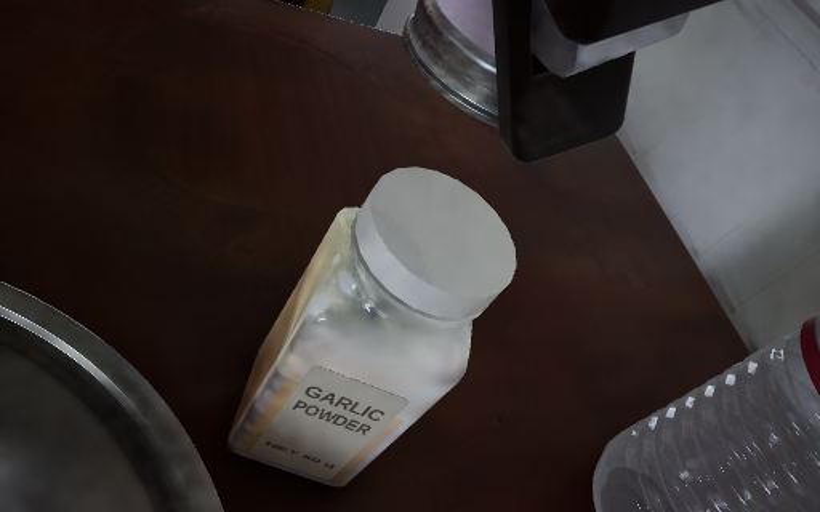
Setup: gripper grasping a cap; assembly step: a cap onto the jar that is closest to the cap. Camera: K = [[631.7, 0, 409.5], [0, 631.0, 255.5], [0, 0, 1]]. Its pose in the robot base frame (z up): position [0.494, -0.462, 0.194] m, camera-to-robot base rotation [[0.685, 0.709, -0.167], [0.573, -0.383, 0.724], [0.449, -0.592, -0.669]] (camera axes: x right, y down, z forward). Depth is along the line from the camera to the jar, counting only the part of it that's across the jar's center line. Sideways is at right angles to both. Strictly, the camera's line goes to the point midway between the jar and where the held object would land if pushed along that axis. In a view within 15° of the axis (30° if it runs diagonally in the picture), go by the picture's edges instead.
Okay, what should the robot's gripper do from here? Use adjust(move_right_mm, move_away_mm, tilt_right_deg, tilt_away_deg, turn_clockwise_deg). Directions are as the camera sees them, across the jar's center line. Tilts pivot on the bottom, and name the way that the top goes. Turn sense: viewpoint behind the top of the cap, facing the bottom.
adjust(10.5, -9.4, 6, 1, 0)
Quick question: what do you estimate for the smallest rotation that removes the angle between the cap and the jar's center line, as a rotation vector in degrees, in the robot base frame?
[-3, 6, 0]
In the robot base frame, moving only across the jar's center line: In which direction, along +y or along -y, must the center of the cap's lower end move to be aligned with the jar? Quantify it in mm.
-y, 6.5 mm
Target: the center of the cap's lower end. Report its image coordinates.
(501, 72)
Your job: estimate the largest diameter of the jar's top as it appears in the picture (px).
166 px
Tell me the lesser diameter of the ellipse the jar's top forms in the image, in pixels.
103 px
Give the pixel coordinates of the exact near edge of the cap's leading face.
(465, 115)
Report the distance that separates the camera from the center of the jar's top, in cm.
14.7 cm
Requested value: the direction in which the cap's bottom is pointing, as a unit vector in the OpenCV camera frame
[-0.35, 0.64, 0.68]
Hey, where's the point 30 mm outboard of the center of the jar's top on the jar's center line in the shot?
(519, 135)
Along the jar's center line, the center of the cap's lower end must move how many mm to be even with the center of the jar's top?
34.1 mm
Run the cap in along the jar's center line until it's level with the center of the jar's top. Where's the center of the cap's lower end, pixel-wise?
(425, 182)
